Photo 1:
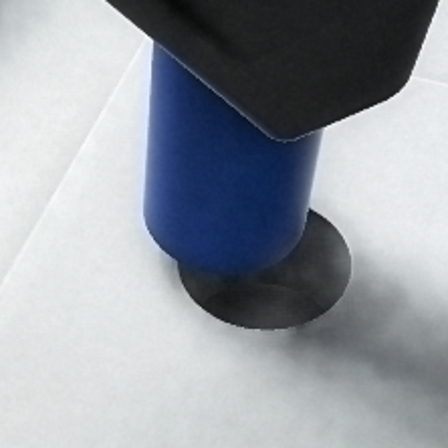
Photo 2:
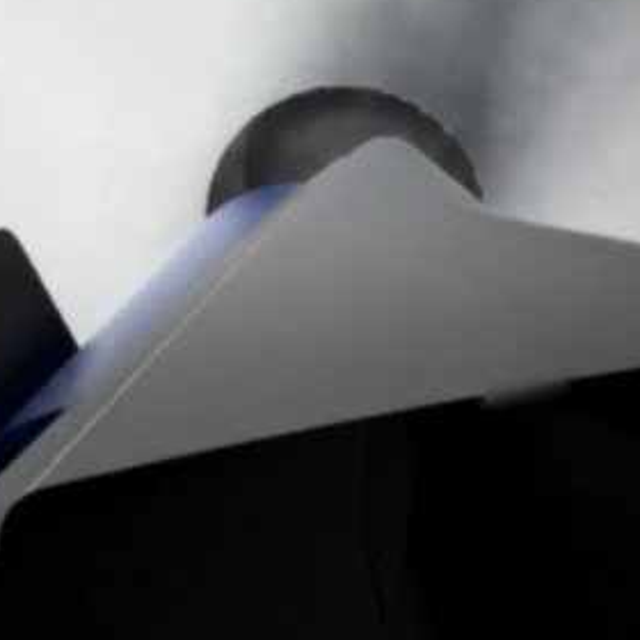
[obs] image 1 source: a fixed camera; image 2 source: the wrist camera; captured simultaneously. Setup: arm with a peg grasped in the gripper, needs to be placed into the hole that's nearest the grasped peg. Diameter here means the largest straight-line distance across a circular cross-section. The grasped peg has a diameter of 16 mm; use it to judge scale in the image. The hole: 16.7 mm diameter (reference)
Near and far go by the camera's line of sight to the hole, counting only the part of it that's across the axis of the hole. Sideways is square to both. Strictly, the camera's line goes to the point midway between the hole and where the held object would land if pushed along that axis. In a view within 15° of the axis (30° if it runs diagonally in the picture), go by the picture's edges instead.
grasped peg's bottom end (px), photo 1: x=223, y=212
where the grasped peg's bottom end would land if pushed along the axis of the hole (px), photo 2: x=307, y=298
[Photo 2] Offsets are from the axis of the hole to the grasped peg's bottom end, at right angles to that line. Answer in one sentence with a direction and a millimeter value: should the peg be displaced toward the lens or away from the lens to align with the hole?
It should be displaced 5 mm toward the lens.
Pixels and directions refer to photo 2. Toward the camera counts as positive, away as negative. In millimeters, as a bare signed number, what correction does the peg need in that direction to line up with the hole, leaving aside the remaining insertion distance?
5
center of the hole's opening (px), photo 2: x=344, y=224
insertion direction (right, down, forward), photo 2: [0.21, -0.27, 0.94]
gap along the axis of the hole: 3 mm
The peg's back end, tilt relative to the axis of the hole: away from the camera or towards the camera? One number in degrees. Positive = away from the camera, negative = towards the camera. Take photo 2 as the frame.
-5
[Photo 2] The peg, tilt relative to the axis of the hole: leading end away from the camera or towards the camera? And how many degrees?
away, 5°
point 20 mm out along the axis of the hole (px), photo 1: x=270, y=114
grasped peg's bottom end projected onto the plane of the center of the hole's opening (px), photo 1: x=223, y=235
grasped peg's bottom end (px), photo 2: x=300, y=314
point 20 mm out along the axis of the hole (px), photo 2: x=299, y=325
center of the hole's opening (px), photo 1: x=264, y=261
